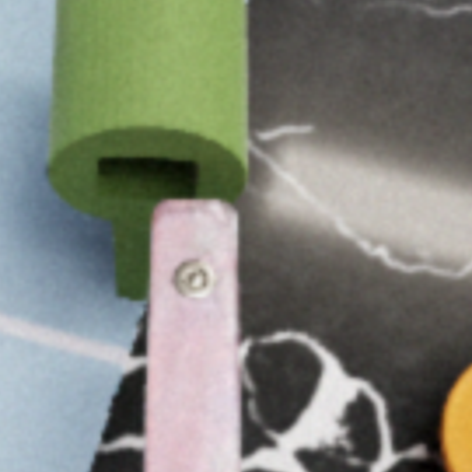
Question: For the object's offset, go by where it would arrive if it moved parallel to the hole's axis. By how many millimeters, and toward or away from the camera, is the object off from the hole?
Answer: 3.6 mm toward the camera.
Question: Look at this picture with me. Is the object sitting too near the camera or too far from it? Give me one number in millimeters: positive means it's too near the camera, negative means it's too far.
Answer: +3.6 mm
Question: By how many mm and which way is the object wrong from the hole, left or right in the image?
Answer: 6.4 mm right
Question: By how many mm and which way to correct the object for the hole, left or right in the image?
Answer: 6.4 mm left
